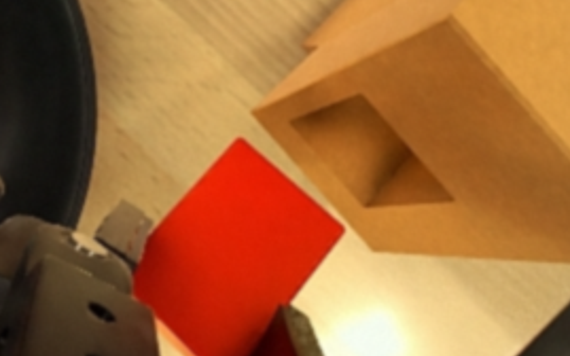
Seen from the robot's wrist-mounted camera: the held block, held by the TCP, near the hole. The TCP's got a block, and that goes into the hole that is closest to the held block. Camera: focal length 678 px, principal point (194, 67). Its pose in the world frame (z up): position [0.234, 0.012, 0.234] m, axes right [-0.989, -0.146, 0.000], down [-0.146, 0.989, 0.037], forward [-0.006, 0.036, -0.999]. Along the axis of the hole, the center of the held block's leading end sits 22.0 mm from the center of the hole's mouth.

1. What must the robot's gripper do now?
Swing the block's back end 3.7 deg to the left, pivoting on its leading end. Turn it 12.7 deg clockwise, as seen from its back end. Shift the block 8 mm to the right. Then push it straight in.

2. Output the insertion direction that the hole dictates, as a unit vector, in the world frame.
[-0.61, -0.71, -0.36]

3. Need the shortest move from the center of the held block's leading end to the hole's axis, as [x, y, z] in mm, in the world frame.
[-6.0, 4.3, 1.7]

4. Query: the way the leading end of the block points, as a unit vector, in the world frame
[-0.56, -0.74, -0.37]

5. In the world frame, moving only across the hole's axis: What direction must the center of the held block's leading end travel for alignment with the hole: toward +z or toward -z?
+z

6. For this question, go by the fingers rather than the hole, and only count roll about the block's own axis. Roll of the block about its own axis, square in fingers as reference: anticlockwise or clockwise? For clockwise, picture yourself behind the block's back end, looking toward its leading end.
anticlockwise

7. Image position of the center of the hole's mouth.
(362, 156)

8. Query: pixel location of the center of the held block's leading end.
(274, 199)

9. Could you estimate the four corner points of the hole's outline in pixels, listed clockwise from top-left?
(287, 121), (361, 92), (457, 201), (363, 207)

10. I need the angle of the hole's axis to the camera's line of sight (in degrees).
65.3 deg

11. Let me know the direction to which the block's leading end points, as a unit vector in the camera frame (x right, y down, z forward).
[0.66, -0.67, 0.35]

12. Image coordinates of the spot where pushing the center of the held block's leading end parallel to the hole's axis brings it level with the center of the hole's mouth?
(337, 133)

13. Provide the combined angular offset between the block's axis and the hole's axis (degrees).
3.7 deg
